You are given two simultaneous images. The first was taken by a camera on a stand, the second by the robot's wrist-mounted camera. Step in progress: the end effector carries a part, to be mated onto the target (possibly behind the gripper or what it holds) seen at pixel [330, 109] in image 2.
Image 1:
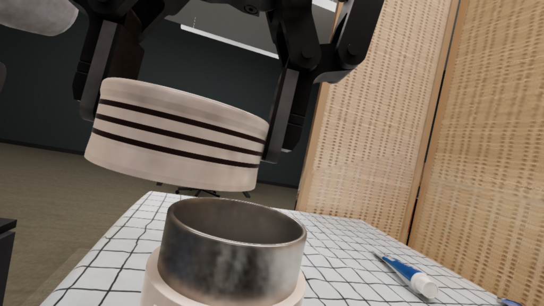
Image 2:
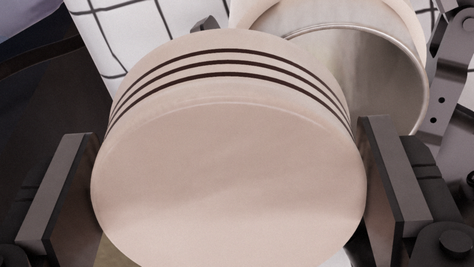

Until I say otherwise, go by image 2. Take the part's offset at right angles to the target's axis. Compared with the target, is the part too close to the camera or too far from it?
Too close
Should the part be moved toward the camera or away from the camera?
away from the camera
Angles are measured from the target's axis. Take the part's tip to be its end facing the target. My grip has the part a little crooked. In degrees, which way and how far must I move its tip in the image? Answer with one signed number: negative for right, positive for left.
-2.1°
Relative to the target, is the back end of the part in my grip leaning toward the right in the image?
Yes
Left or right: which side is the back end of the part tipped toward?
Right
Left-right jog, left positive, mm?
-27.7 mm
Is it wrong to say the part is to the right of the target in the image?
Yes
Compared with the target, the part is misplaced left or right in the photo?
Left
